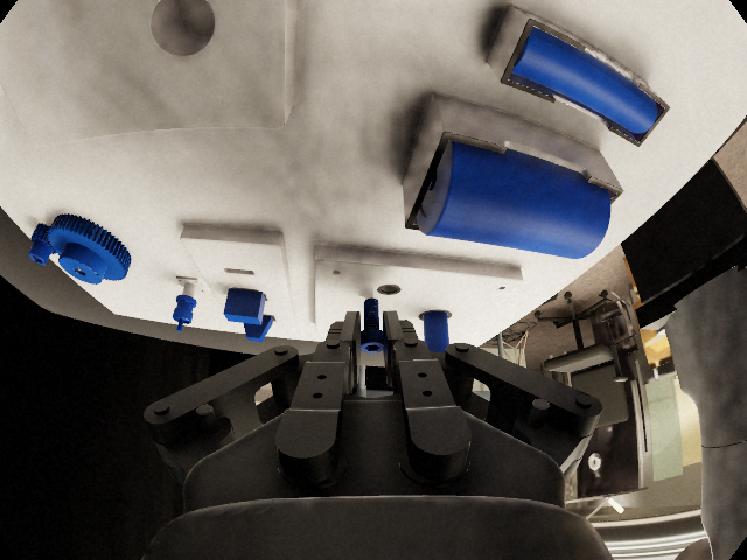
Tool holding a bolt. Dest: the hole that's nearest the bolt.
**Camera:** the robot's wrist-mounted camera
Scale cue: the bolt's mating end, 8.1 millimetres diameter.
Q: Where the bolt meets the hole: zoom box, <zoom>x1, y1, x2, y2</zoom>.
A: <zoom>320, 280, 440, 400</zoom>
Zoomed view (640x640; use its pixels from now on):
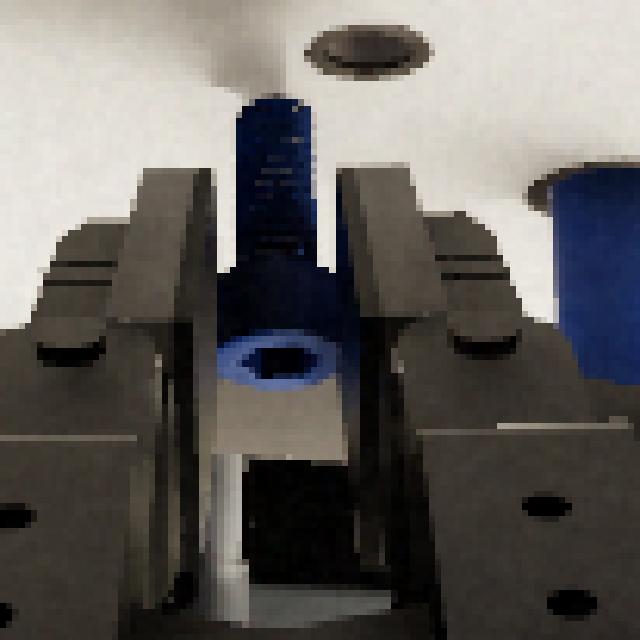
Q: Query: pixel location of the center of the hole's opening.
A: [369, 53]
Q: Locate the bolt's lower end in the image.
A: [274, 115]
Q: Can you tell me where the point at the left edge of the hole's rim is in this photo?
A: [324, 52]
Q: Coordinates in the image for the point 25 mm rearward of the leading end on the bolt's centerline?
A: [278, 330]
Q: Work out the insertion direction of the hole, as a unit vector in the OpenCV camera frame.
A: [0.01, -0.88, 0.47]
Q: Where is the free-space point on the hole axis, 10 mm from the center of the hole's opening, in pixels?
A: [369, 145]
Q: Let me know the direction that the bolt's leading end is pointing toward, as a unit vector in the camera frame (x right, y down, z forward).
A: [-0.02, -0.78, 0.63]
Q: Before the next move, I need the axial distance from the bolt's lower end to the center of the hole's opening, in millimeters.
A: 3.3 mm
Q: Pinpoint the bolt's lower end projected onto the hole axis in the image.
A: [369, 83]
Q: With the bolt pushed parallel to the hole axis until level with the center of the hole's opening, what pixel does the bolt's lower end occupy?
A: [274, 86]
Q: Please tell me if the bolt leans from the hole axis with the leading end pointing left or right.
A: Left
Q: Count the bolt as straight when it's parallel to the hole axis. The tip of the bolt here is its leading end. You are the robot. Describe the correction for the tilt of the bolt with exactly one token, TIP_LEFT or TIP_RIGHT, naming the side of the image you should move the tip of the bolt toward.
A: TIP_RIGHT
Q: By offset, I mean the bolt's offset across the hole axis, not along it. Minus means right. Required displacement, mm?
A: -9.6 mm
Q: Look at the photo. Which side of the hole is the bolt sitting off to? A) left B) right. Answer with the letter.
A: A
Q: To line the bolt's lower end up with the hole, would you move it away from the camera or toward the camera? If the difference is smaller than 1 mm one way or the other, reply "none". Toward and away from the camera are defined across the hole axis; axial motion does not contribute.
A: Toward
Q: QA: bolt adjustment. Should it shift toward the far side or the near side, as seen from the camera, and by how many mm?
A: Near side, 8.0 mm
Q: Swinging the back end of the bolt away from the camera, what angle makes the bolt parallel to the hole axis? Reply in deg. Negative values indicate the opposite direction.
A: 10.9
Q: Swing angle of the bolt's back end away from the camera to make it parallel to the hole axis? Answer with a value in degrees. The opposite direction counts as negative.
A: 10.9
